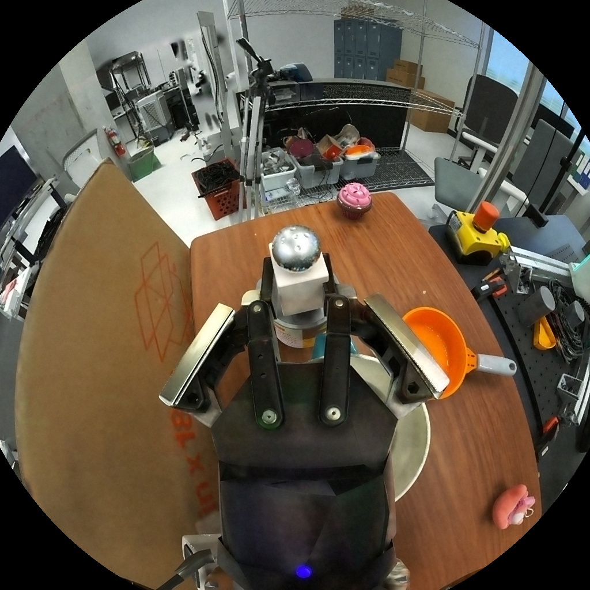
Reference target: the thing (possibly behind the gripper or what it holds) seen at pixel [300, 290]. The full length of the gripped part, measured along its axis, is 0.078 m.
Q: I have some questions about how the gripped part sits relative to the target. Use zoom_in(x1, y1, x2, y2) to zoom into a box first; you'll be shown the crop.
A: zoom_in(190, 170, 410, 390)
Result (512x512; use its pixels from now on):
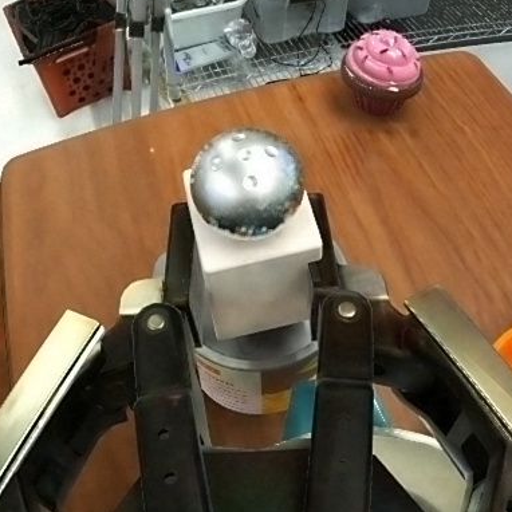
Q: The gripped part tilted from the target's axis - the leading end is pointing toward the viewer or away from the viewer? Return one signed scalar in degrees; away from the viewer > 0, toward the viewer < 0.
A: 11
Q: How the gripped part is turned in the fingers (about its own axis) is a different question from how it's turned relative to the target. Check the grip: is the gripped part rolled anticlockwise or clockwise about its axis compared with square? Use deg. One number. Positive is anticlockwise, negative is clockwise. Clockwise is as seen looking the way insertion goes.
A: 10
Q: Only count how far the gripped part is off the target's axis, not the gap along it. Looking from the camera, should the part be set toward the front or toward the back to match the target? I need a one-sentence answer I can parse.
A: It should be set toward the back.
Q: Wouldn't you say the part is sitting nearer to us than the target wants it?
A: Yes
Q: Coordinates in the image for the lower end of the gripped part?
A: (257, 281)
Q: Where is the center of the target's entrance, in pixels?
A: (257, 281)
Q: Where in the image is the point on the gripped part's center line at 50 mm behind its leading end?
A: (250, 216)
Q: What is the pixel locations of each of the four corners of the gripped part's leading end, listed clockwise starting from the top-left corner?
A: (197, 247), (293, 225), (320, 318), (217, 342)
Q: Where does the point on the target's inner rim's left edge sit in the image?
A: (173, 287)
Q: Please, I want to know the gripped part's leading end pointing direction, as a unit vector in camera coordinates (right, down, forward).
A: [0.06, 0.31, 0.95]
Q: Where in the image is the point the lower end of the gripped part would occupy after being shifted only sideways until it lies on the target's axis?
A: (256, 275)
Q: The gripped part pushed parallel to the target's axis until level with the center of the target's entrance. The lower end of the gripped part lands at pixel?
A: (257, 288)
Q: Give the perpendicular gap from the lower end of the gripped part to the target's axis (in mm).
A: 2.7 mm
